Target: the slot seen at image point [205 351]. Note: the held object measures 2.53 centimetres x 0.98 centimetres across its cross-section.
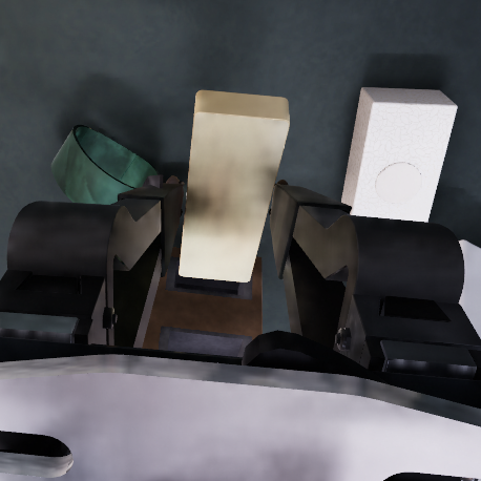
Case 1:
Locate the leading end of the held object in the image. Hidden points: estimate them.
x=214, y=268
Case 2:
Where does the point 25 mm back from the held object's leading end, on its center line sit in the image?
x=222, y=224
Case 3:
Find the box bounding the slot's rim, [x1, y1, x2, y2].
[166, 330, 243, 372]
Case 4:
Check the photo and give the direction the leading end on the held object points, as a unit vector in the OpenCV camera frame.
[-0.06, 0.66, 0.75]
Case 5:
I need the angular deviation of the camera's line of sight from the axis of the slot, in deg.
28
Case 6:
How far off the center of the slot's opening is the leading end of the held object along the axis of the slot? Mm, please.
37.9 mm
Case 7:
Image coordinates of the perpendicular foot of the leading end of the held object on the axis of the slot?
x=217, y=299
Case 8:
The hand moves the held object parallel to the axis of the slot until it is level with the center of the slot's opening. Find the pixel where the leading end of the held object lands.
x=202, y=322
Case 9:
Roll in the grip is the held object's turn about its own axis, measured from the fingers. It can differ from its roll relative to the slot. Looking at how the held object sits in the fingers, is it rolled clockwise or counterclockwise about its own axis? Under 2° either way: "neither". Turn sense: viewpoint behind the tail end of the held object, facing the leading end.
neither
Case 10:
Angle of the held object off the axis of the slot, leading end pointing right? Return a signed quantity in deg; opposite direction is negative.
1
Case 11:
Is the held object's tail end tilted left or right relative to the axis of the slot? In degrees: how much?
1° left
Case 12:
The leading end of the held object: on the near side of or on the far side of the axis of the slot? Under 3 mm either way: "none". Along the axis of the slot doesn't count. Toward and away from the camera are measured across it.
Far side
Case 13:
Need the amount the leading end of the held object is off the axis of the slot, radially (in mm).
12.9
